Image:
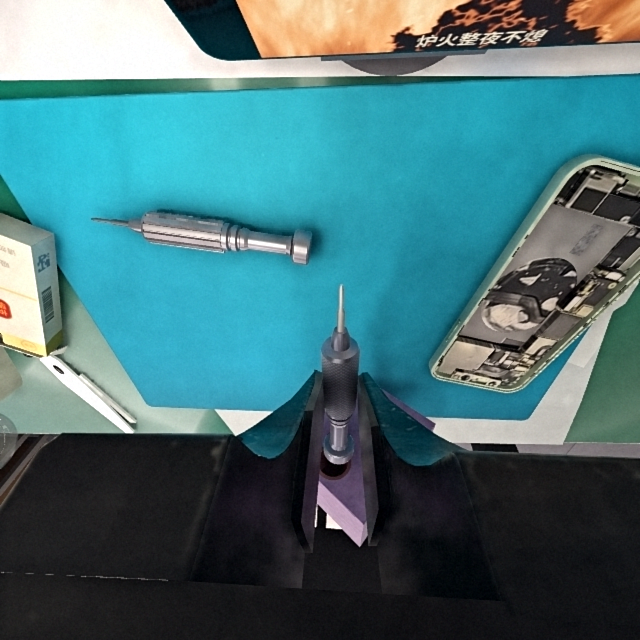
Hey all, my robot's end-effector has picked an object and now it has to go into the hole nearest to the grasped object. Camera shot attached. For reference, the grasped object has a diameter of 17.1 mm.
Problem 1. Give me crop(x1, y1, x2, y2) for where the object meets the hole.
crop(280, 370, 390, 480)
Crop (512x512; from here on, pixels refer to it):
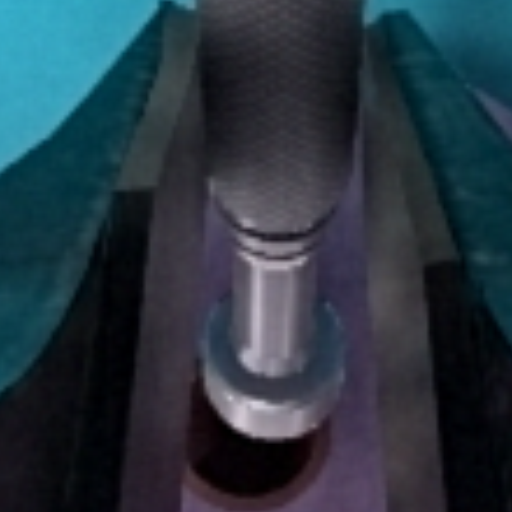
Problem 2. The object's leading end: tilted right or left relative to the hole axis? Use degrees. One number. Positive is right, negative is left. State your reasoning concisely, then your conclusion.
Leading end at (273, 373)
50 mm back along its center line: (277, 127)
If it were straight, that would be at (277, 128)
The difference has a component of 0.2 px left
At about 9.84 px/mm, that's 0.2 / 9.84 = 0.0 mm
Its rear end leans asin(0.0 / 50) = 0° that way
Answer: 0
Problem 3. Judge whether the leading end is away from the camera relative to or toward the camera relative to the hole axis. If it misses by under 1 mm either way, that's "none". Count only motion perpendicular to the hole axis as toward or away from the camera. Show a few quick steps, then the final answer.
Leading end at (273, 373), hole at (246, 424)
Gap along the axis ≈ 9.4 mm
Pushed straight in, it lands at (272, 410)
Its miss has a component of 15.3 px away from the camera
Scale that way ≈ 7.73 px/mm
Offset = 15.3 / 7.73 = 2.0 mm
Answer: Away
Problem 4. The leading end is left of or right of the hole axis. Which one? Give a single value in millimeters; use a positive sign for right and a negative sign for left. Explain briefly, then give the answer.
Leading end at (273, 373), hole at (246, 424)
Gap along the axis ≈ 9.4 mm
Pushed straight in, it lands at (272, 410)
Its miss has a component of 25.7 px right
Scale that way ≈ 7.84 px/mm
Offset = 25.7 / 7.84 = 3.3 mm
Answer: 3.3
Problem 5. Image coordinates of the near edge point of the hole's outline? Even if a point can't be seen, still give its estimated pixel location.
(245, 497)
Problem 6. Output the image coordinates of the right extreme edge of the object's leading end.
(342, 375)
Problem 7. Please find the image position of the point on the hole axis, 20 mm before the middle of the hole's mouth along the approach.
(246, 344)
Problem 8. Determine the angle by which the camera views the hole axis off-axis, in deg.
26
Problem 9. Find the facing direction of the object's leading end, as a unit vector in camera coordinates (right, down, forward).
[0.03, 0.77, 0.63]
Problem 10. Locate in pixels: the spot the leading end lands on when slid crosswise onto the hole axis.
(246, 388)
